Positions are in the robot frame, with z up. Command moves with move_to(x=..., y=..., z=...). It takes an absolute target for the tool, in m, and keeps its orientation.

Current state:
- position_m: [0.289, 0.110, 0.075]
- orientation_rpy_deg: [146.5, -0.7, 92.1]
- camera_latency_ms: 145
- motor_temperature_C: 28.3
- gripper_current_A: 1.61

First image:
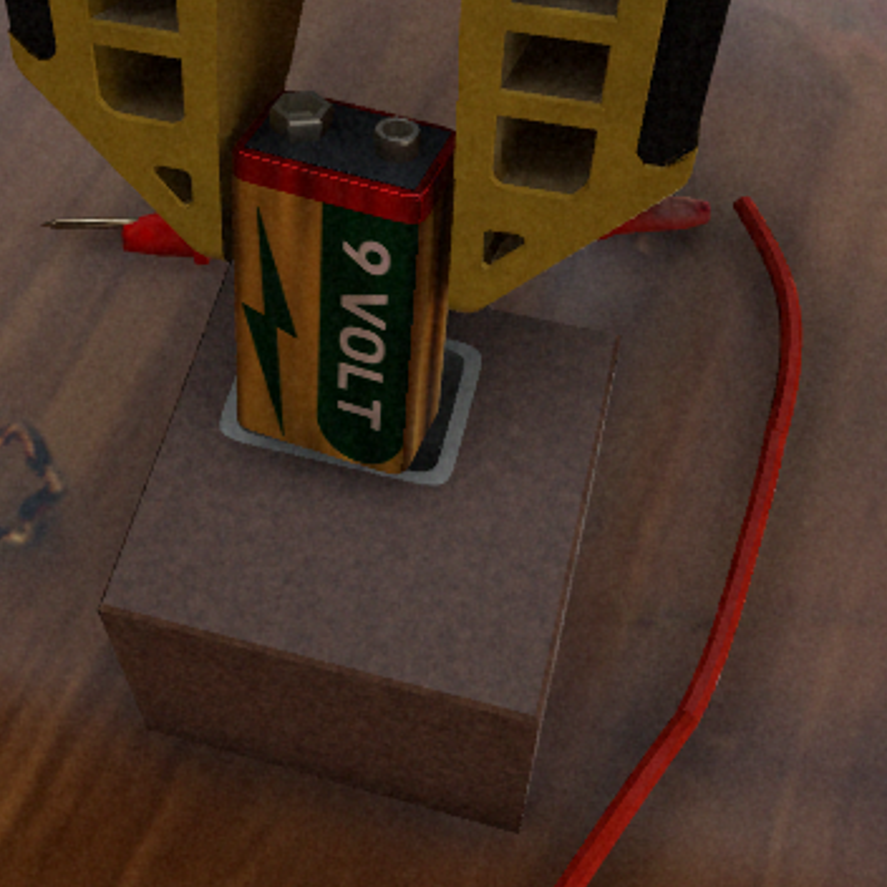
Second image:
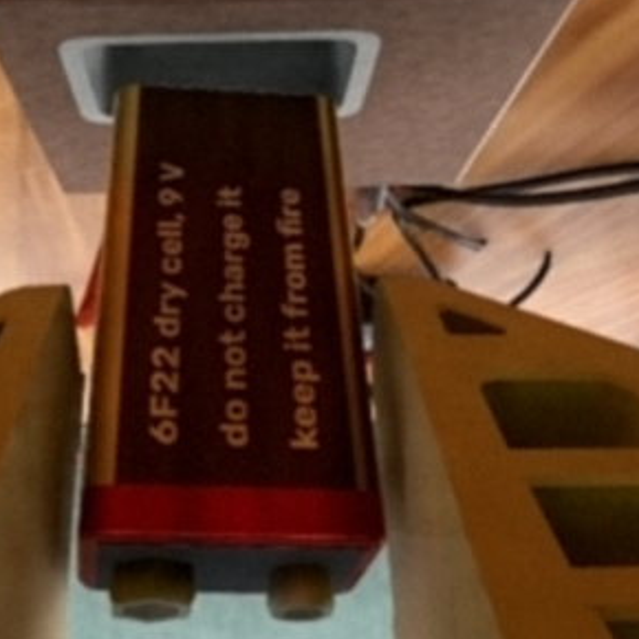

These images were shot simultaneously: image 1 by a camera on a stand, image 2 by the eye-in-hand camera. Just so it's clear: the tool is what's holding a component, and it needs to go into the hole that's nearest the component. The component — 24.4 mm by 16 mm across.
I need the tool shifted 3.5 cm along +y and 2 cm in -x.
move_to(x=0.269, y=0.145, z=0.075)
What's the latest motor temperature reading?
28.3 C
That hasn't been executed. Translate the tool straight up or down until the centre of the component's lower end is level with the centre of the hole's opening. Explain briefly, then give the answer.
Now at [0.289, 0.110, 0.075]
Move by [0.000, 0.000, -0.003]
x: 0.289 + 0.000 = 0.289
y: 0.110 + 0.000 = 0.110
z: 0.075 - 0.003 = 0.072
Answer: move_to(x=0.289, y=0.110, z=0.072)
